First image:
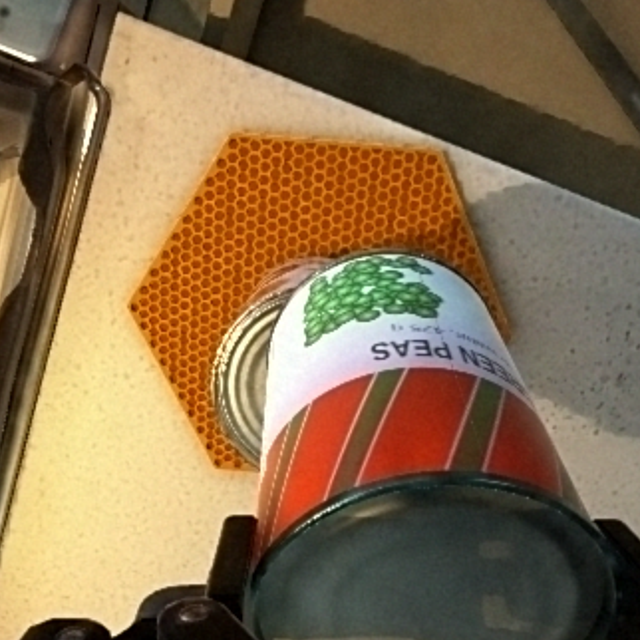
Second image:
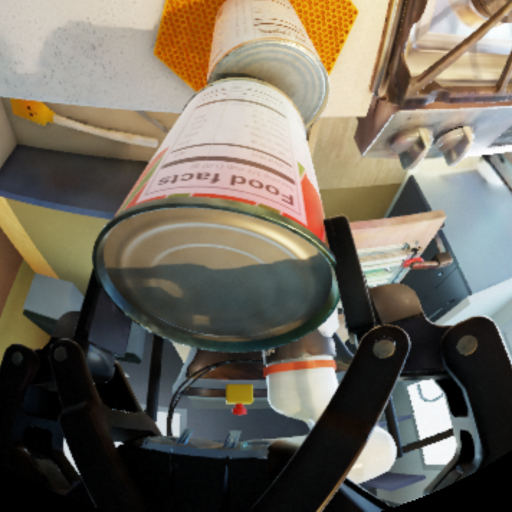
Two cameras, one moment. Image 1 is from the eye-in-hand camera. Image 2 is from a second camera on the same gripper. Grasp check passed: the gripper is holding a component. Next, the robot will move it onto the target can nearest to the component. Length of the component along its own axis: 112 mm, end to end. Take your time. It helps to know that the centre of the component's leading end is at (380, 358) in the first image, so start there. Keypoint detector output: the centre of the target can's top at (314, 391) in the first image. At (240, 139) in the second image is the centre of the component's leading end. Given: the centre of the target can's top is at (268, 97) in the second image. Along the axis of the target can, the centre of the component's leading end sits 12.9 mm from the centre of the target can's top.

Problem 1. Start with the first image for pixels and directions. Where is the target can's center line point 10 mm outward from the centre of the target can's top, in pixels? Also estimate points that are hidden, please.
(314, 399)

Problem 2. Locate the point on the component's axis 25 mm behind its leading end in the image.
(388, 398)

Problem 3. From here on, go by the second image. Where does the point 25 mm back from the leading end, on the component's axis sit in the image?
(237, 160)

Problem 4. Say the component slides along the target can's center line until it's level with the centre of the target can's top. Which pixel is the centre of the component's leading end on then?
(240, 125)

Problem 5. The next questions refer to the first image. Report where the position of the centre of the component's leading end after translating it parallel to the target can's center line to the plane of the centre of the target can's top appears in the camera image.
(377, 350)

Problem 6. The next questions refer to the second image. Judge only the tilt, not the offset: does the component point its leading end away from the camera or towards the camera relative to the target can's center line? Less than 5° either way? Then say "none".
Away

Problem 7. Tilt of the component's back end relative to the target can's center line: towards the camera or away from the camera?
Towards

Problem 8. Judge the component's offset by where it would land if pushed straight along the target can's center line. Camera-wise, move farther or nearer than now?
Nearer

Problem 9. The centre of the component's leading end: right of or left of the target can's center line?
Left
